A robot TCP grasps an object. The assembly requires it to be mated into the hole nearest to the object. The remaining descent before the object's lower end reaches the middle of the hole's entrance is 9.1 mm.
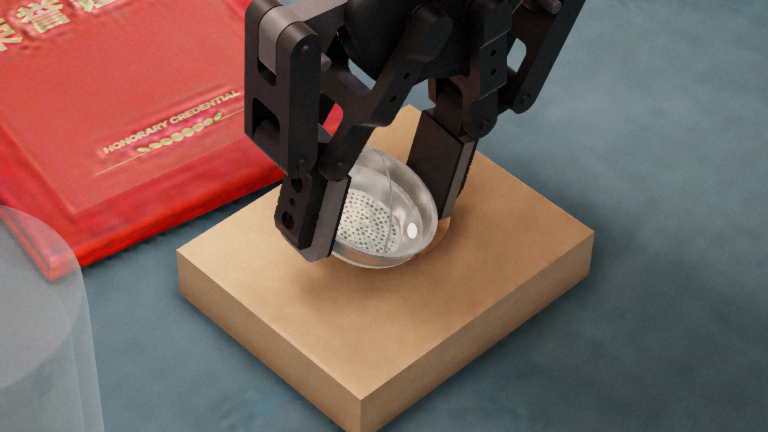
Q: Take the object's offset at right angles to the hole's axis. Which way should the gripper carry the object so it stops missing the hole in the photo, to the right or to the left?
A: It should carry it to the right.
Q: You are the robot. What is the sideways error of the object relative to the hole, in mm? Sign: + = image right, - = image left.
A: -8.6 mm
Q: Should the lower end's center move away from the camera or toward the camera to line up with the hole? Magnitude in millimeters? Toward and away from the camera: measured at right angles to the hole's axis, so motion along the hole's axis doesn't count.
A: Away, 15.9 mm
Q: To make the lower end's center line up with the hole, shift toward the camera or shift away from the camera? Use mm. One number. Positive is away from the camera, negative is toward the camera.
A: 15.9
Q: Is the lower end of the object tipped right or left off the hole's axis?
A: Left
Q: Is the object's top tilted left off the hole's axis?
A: No
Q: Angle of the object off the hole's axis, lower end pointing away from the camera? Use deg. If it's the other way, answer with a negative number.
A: 4.0
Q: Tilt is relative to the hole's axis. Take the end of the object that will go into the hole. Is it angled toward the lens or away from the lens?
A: Away from the lens
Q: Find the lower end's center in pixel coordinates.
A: [355, 225]
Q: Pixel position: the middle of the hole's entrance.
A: [379, 213]
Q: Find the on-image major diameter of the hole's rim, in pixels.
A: 141 px
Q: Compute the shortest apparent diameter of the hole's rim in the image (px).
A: 98 px
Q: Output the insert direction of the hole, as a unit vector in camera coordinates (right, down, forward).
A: [-0.02, 0.72, 0.70]
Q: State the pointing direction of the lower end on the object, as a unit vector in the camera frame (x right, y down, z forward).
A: [-0.38, 0.61, 0.69]
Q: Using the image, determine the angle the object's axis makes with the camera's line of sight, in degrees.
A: 45.3°
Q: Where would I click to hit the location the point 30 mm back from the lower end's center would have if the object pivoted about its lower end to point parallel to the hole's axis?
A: [356, 164]
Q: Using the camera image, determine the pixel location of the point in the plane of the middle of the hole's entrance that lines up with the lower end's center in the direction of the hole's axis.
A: [355, 243]
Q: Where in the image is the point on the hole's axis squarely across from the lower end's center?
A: [380, 195]
